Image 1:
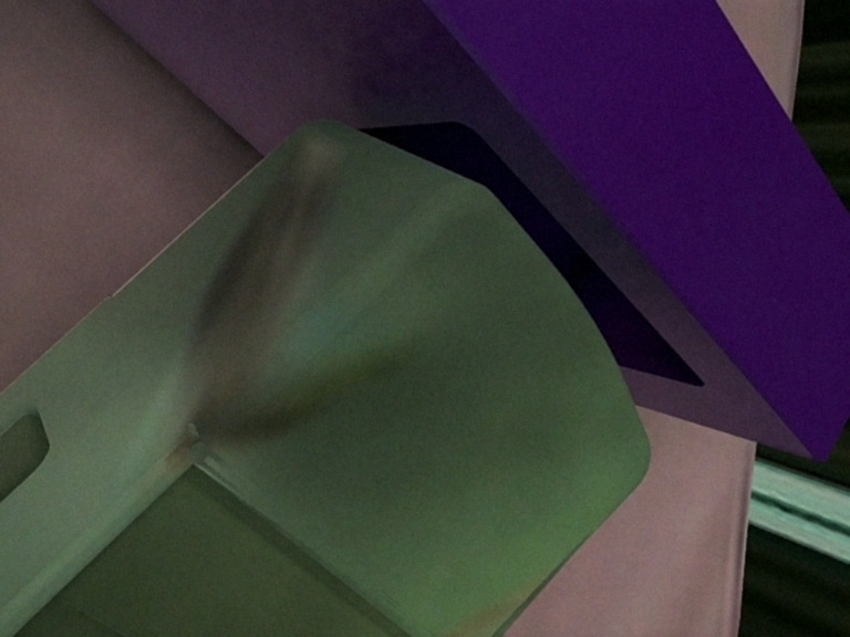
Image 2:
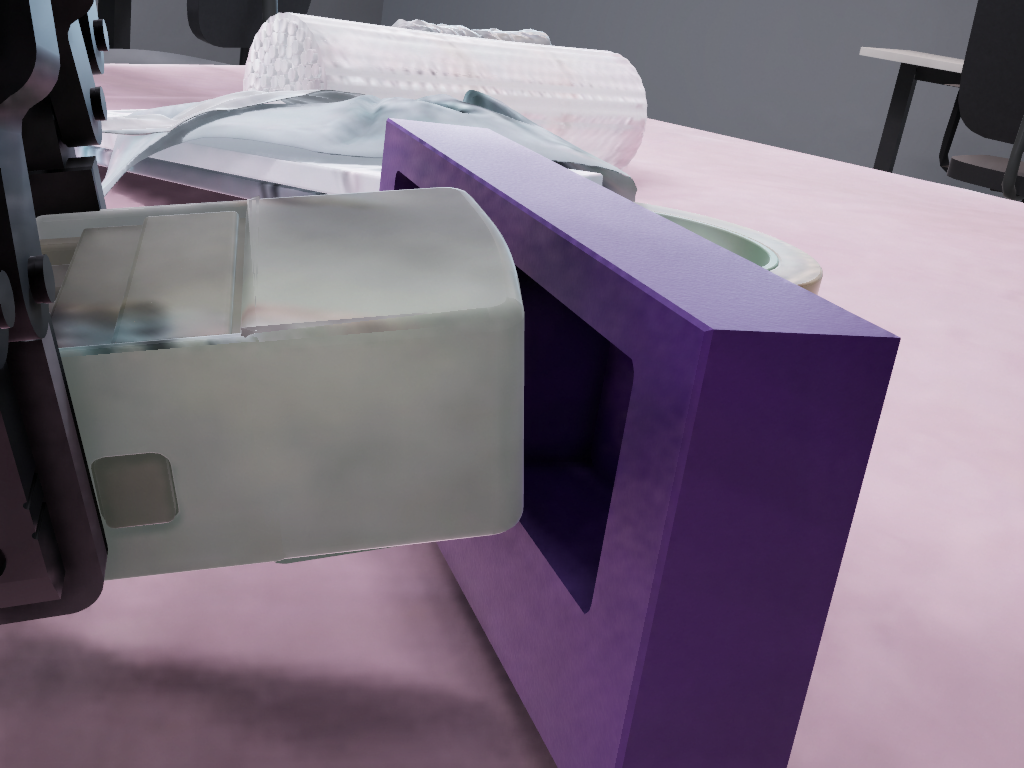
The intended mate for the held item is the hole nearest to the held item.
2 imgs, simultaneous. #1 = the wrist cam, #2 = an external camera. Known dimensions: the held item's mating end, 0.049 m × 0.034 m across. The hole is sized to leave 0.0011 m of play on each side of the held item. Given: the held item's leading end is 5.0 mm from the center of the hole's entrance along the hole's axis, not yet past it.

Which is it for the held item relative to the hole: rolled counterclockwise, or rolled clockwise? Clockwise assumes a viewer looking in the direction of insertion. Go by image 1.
clockwise
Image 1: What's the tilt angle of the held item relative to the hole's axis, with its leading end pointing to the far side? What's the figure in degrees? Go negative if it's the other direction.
-4
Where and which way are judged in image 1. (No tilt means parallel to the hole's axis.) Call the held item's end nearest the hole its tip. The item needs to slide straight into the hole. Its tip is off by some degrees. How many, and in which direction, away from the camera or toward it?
4 degrees, toward the camera.
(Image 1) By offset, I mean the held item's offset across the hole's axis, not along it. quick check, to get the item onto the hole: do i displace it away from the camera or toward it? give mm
away from the camera, 11.2 mm
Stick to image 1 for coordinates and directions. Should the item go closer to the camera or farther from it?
Farther
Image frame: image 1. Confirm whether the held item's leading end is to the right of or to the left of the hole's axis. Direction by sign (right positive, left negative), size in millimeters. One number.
1.1
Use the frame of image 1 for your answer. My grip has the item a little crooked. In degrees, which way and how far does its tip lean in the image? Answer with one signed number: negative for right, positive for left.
-12°
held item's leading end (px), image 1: [509, 272]
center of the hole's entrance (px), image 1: [507, 259]
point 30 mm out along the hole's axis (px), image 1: [381, 451]
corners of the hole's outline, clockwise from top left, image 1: [310, 132], [466, 120], [710, 390], [531, 342]
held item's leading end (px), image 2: [509, 344]
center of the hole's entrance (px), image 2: [543, 420]
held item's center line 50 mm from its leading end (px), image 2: [159, 375]
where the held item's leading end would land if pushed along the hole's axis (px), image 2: [540, 345]
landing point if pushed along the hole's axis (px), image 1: [531, 239]
